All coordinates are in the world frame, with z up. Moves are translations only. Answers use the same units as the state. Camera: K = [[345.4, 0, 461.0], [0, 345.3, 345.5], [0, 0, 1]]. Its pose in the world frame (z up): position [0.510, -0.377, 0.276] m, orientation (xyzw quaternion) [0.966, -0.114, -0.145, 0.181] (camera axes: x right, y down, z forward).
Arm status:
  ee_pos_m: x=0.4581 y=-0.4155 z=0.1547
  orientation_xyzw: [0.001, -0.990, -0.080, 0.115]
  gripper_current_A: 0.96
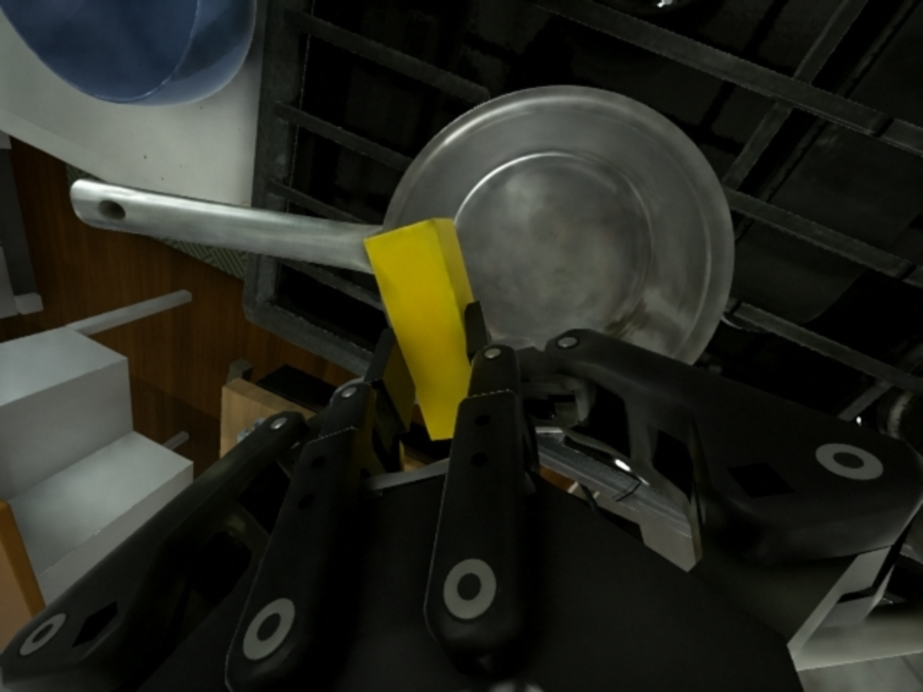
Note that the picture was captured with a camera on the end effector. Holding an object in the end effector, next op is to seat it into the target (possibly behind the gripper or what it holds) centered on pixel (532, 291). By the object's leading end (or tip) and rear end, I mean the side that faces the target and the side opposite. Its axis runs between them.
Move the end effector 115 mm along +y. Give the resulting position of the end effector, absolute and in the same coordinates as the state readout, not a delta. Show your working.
Now at x=0.4581 y=-0.4155 z=0.1547
Move by x=0.0000 y=0.1150 z=0.0000
x: 0.4581 + 0.0000 = 0.4581
y: -0.4155 + 0.1150 = -0.3005
z: 0.1547 + 0.0000 = 0.1547
Final answer: x=0.4581 y=-0.3005 z=0.1547

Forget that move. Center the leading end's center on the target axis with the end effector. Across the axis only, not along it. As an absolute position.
x=0.4924 y=-0.4157 z=0.1547

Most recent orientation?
[0.001, -0.990, -0.080, 0.115]
